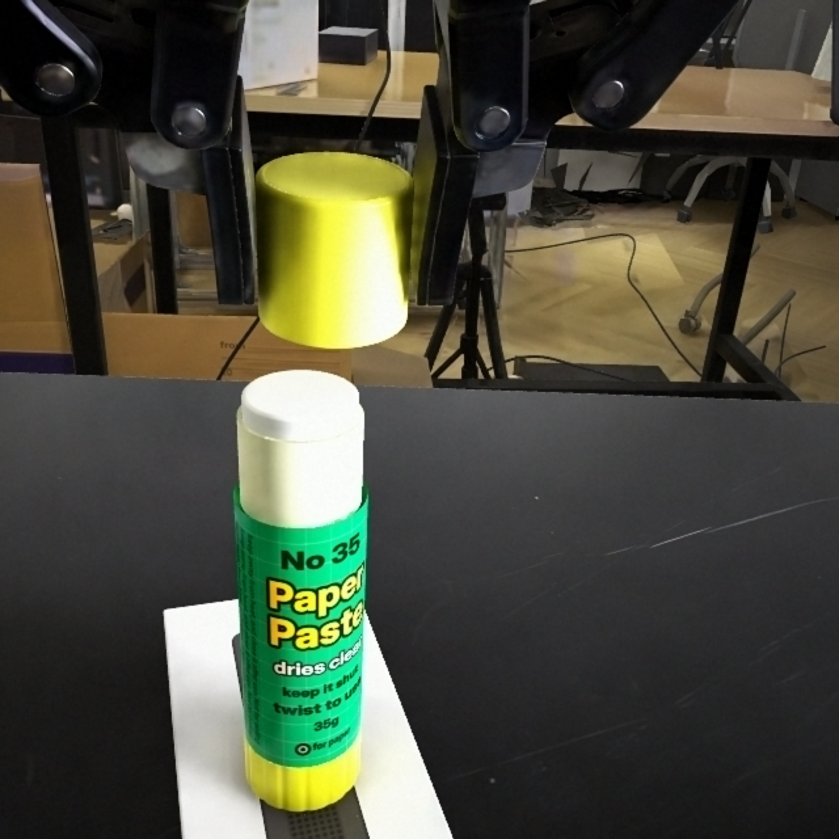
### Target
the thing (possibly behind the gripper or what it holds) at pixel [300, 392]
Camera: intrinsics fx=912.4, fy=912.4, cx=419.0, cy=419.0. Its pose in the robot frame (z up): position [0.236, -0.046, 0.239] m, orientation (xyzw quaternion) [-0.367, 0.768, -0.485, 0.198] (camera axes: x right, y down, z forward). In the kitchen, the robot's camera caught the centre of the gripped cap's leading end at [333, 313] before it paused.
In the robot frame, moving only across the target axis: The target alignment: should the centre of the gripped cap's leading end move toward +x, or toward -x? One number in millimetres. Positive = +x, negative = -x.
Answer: 3
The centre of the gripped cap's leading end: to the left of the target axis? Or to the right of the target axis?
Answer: Right
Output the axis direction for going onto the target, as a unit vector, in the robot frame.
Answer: [0.00, 0.00, -1.00]
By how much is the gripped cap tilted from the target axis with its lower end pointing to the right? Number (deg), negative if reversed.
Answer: 0
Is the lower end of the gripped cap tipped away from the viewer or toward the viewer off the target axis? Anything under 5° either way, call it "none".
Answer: Away
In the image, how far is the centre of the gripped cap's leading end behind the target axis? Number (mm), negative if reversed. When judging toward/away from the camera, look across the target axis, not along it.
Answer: 2
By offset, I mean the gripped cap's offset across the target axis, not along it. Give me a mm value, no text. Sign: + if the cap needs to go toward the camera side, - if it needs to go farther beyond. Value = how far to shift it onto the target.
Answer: 2
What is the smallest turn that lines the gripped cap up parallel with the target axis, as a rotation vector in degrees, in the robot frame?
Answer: [4, 5, 0]
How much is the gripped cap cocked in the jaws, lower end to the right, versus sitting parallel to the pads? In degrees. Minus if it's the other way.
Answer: -1
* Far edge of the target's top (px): [301, 368]
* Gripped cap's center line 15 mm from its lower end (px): [334, 244]
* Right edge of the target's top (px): [359, 392]
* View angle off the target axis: 65°
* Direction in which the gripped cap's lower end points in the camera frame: [-0.07, 0.83, 0.55]
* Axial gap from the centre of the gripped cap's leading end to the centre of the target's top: 17 mm
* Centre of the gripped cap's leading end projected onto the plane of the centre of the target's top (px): [332, 389]
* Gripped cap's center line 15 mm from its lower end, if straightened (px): [334, 241]
